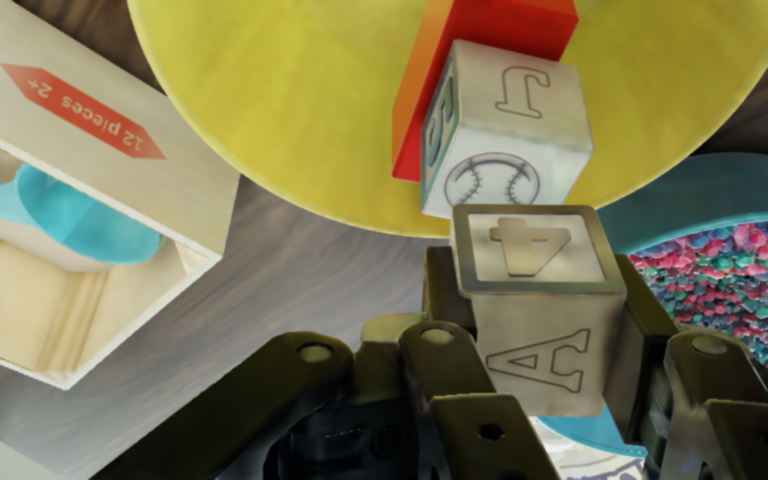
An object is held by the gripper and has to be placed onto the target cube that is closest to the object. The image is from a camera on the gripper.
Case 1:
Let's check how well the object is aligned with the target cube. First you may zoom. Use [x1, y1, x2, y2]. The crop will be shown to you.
[270, 0, 720, 450]
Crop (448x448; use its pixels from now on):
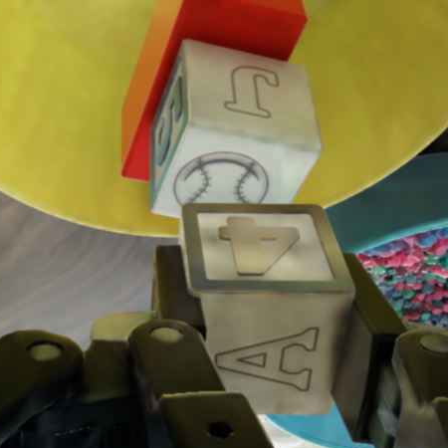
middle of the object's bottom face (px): [245, 263]
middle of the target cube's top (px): [232, 184]
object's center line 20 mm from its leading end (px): [258, 320]
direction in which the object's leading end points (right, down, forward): [0.01, -0.53, 0.85]
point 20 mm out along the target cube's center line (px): [239, 252]
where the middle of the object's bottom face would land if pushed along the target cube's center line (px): [239, 207]
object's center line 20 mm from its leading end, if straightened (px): [252, 339]
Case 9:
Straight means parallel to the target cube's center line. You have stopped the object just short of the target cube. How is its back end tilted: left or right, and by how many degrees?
Right, 4.1°
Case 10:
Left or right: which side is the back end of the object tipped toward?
Right
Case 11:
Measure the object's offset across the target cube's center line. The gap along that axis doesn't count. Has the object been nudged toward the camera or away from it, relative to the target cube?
Away from it
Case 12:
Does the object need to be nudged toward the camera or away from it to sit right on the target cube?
Toward it
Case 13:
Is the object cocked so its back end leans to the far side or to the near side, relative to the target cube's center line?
near side
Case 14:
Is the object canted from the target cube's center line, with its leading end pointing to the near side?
no
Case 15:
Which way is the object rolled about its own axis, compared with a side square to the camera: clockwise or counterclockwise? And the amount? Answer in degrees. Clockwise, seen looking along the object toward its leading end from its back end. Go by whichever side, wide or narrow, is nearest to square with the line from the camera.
15.5° clockwise
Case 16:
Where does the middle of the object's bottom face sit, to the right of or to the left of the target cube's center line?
right
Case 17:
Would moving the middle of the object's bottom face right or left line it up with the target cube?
left
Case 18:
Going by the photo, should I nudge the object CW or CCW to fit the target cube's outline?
Nudge it 14.3° CW.
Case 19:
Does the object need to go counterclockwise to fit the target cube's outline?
No
